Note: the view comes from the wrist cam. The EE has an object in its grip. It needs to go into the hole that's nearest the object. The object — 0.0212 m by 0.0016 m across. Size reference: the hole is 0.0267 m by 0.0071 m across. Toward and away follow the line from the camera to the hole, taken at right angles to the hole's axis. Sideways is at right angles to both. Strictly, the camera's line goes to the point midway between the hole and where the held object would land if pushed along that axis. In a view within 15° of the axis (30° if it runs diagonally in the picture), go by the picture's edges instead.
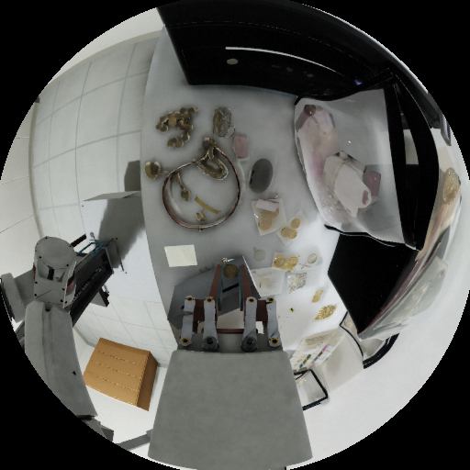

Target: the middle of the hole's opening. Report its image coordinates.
[230, 287]

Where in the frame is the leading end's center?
[234, 278]

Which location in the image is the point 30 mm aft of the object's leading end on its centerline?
[224, 259]

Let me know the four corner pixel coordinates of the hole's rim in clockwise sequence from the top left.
[221, 290], [239, 282], [240, 285], [222, 293]

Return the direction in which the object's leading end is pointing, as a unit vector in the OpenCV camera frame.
[0.42, 0.87, 0.26]

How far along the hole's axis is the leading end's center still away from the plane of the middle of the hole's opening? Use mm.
12.3 mm

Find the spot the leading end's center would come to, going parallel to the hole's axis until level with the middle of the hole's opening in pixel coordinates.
[238, 284]

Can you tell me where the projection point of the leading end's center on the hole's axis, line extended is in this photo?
[226, 281]
